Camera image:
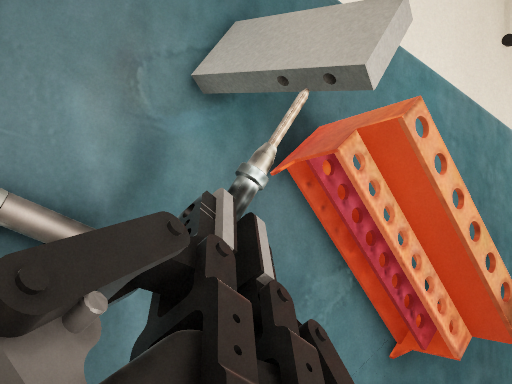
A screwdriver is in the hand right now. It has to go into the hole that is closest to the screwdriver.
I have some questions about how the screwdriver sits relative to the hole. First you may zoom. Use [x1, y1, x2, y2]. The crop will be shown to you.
[260, 60, 370, 170]
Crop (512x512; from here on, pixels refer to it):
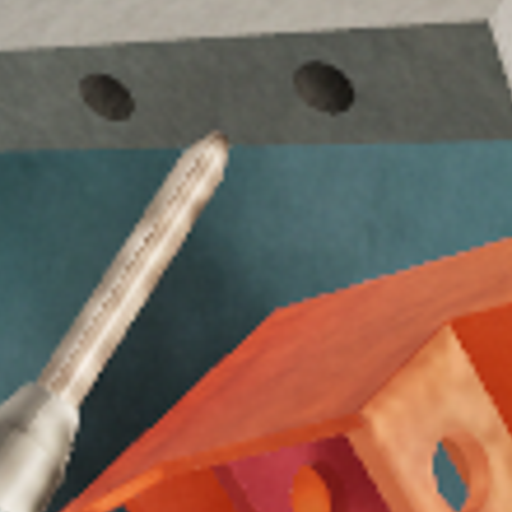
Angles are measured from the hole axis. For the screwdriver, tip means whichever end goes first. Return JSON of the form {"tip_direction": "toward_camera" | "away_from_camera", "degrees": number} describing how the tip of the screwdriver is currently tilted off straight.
{"tip_direction": "toward_camera", "degrees": 7}
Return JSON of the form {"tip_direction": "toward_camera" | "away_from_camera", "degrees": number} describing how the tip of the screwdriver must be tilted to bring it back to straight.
{"tip_direction": "away_from_camera", "degrees": 7}
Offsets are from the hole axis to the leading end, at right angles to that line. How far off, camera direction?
3.6 mm too far from the camera.
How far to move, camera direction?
3.6 mm toward the camera.
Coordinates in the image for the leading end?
(220, 138)
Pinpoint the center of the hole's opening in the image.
(324, 88)
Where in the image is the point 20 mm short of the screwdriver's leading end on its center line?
(122, 291)
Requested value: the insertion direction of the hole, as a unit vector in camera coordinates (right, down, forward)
[0.48, -0.77, 0.42]
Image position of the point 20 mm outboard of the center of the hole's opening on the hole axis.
(238, 226)
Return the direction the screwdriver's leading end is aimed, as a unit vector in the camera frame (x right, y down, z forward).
[0.51, -0.81, 0.30]
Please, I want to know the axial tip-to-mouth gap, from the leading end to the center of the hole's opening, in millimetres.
9.4
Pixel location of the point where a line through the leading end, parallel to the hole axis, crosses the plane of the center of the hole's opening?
(260, 76)
